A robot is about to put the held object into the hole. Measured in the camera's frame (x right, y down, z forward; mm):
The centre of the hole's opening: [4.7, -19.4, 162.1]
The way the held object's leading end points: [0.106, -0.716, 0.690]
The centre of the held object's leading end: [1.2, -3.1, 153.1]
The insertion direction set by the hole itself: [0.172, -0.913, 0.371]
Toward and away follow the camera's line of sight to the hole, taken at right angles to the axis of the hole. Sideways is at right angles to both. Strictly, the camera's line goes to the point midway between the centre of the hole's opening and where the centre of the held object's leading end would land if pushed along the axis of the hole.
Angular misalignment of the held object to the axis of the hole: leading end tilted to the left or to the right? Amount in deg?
left, 2°
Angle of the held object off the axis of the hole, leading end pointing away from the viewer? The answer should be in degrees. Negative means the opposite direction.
22
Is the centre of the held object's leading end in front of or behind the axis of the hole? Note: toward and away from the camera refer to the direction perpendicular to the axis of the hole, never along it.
in front
